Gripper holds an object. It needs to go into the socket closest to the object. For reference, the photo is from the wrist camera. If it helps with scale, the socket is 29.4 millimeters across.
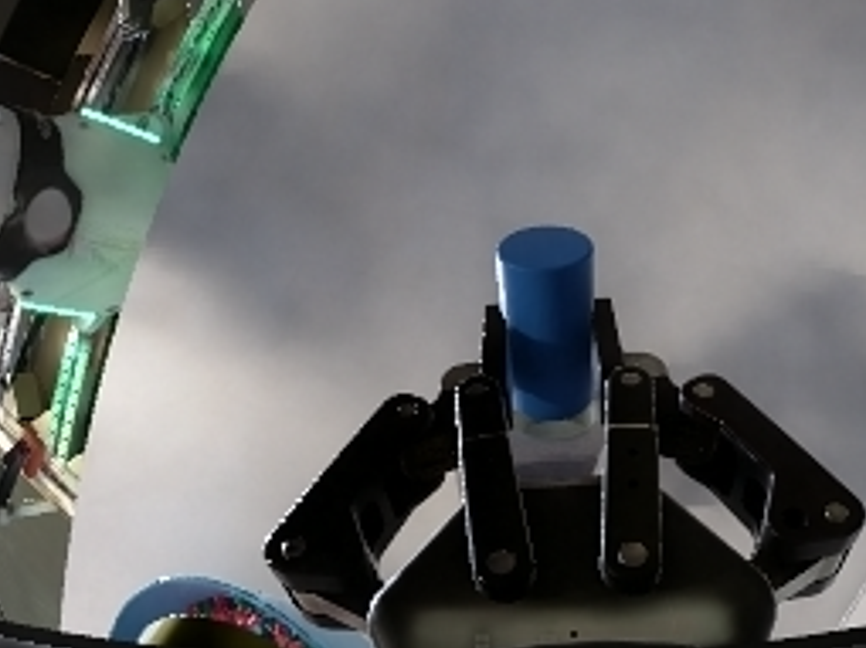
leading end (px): (552, 395)
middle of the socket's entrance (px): (554, 415)
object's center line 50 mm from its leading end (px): (546, 267)
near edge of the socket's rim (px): (555, 438)
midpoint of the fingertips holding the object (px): (549, 326)
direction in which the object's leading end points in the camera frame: [0.02, 0.76, 0.65]
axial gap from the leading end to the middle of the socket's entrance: 5.7 mm
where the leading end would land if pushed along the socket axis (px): (553, 409)
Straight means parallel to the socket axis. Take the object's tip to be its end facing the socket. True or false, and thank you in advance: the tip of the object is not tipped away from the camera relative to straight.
False
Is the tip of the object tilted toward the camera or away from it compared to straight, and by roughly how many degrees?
Away from the camera, 13°
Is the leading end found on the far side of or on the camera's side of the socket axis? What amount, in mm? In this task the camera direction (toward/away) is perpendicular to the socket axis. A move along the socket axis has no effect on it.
Can't tell exactly from this view: probably between 2.0 mm to the far side and 12.0 mm to the far side. A closer look or another angle would help.
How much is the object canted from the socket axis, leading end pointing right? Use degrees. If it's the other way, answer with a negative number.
-1
